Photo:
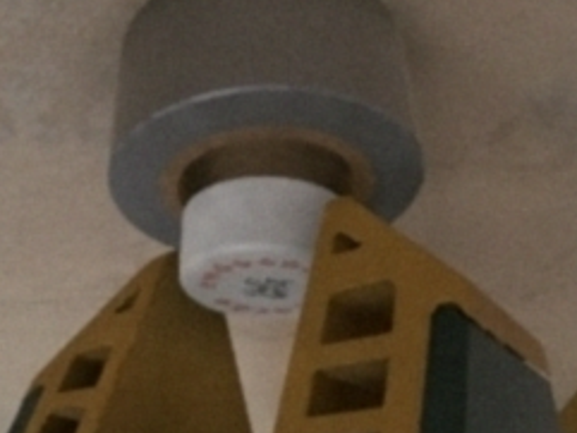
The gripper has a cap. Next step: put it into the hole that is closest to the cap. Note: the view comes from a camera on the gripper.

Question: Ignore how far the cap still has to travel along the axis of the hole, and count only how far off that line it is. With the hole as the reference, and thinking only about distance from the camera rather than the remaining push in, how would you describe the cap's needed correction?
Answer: Further from the camera

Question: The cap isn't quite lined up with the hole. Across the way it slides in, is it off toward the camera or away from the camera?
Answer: toward

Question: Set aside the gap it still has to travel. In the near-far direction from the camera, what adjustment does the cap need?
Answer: Move it farther from the camera.

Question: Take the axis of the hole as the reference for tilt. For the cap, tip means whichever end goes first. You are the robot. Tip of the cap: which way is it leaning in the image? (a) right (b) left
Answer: a

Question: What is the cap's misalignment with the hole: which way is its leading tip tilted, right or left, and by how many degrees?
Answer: Right, 4 degrees
